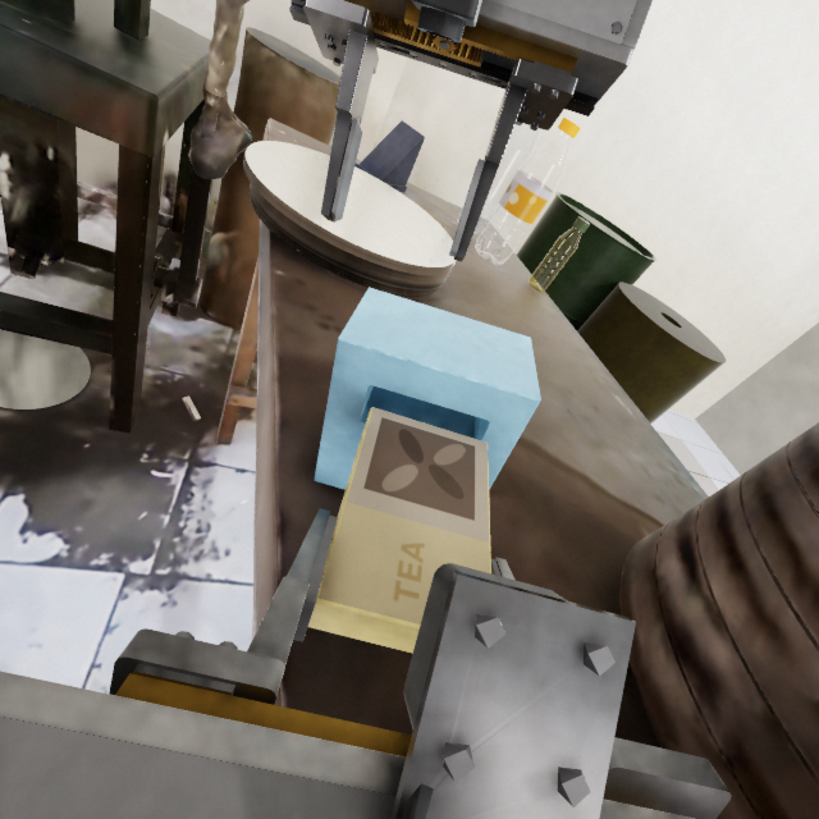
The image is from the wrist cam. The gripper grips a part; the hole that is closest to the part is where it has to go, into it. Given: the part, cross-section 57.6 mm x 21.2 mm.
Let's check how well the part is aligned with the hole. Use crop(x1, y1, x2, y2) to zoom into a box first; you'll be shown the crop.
crop(210, 310, 600, 700)
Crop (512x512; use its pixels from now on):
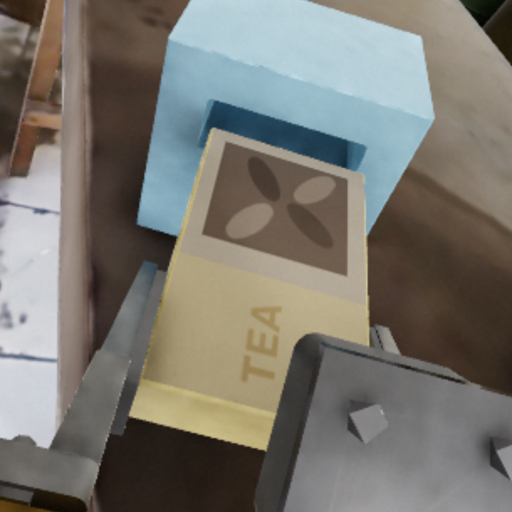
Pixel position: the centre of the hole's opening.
(280, 146)
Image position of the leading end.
(280, 169)
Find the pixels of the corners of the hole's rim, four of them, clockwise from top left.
(208, 97), (369, 146), (346, 191), (196, 146)
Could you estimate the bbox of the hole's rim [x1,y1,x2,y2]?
[196, 97, 369, 191]
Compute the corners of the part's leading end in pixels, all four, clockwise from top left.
(212, 125), (365, 173), (342, 209), (198, 165)
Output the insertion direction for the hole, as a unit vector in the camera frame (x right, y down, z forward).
[0.15, -0.60, 0.79]
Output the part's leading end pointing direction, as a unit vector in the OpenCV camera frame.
[0.12, -0.65, 0.75]
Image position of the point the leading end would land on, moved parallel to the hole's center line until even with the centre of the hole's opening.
(283, 155)
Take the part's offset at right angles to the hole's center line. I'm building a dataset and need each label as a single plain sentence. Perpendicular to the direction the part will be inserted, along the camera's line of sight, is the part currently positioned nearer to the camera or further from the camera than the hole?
It is positioned further from the camera.
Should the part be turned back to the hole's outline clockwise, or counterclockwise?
counterclockwise
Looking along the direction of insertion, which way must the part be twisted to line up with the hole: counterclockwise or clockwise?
counterclockwise
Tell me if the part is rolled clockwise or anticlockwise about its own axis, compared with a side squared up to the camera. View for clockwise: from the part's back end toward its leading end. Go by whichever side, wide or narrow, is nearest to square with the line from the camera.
Clockwise
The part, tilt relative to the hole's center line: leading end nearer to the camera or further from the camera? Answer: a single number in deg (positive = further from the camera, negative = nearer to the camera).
-3.1
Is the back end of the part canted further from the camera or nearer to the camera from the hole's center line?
Further
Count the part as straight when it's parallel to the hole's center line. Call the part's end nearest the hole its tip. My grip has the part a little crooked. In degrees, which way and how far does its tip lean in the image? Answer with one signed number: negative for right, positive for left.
2.0°
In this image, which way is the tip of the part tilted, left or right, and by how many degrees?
Left, 2.0 degrees
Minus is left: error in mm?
1.8 mm
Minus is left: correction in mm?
-1.8 mm
